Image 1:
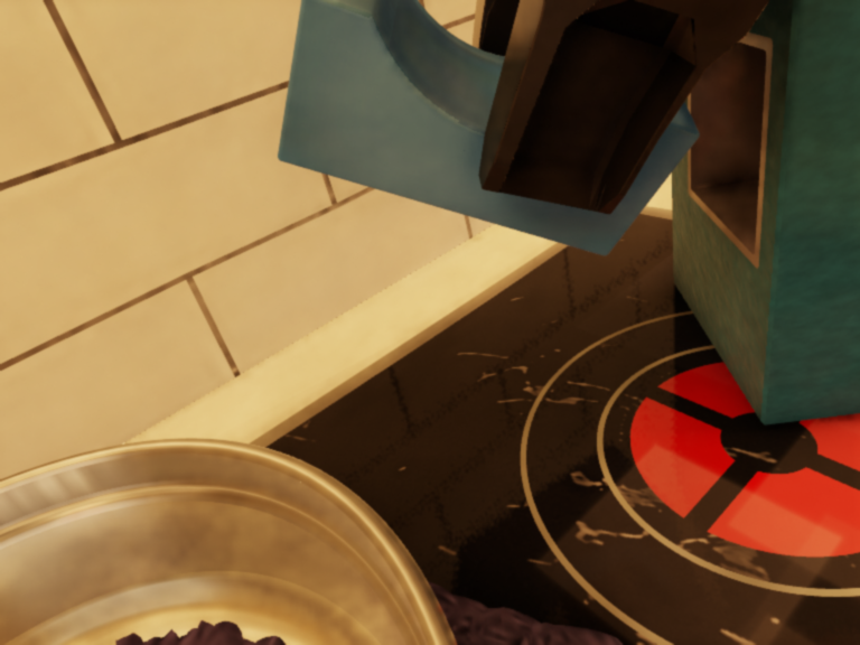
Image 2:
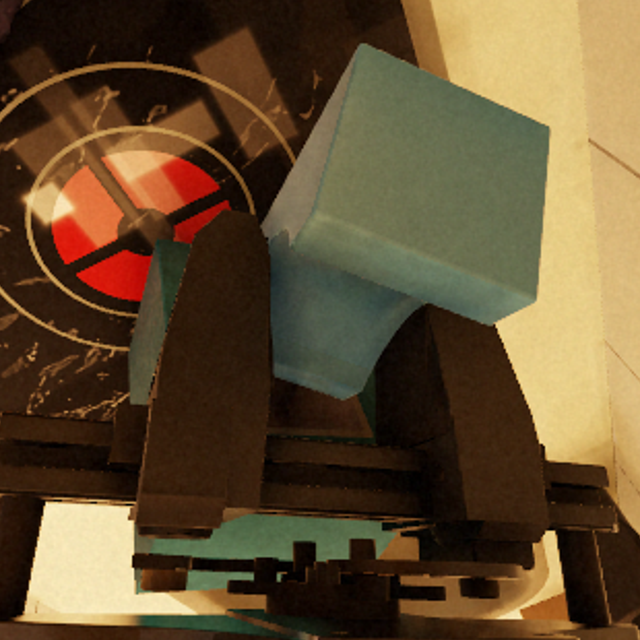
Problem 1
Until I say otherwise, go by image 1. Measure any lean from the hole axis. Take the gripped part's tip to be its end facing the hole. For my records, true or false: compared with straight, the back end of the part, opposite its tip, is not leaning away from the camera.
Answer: True
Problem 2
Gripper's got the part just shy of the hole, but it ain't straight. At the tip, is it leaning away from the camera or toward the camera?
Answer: Away
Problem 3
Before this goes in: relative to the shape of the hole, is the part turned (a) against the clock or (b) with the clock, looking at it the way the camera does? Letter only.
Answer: b
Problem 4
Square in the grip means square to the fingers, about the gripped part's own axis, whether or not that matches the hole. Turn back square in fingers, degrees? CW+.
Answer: -12°
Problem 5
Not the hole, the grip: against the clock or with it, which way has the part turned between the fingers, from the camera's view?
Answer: with
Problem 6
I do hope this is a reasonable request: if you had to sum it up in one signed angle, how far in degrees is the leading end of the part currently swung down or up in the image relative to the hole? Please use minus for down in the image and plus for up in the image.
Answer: -27°
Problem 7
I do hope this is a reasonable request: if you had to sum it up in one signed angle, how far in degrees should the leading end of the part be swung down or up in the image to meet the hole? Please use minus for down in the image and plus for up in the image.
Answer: +27°
